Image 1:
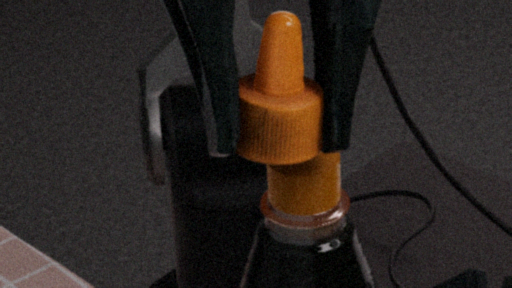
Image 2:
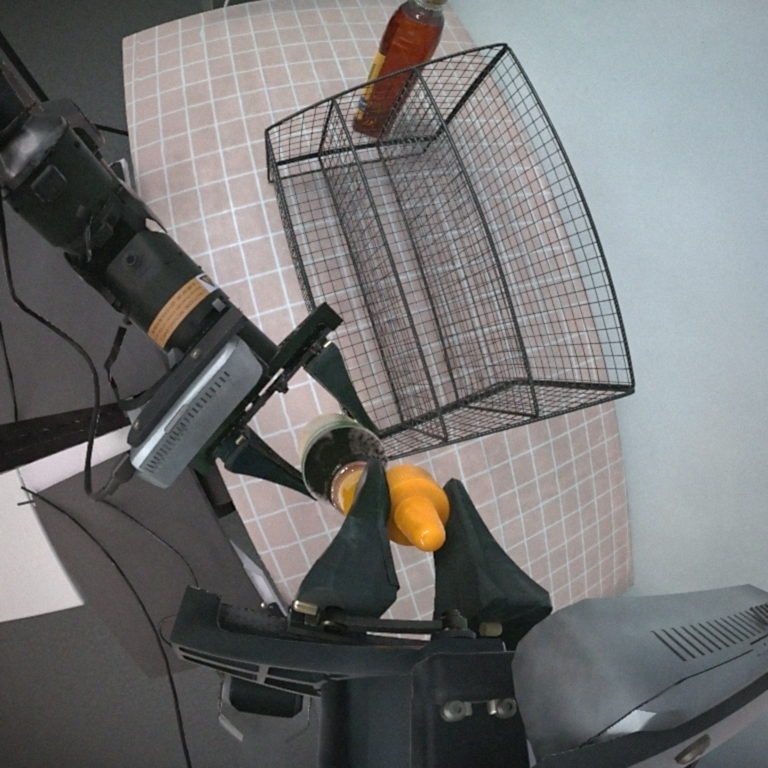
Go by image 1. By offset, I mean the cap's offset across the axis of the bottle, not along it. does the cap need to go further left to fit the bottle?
no
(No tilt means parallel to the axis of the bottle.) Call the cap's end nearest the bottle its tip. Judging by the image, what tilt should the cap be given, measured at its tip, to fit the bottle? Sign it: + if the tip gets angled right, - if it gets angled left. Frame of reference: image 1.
5°
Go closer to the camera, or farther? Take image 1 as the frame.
Farther.
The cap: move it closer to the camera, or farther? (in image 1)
Farther
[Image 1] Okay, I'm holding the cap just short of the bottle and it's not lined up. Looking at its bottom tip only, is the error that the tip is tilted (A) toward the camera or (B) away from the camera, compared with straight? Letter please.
A
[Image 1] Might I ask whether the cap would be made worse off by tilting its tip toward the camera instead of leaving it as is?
Yes
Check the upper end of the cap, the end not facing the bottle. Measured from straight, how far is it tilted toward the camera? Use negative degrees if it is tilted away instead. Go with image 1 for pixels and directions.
-4°
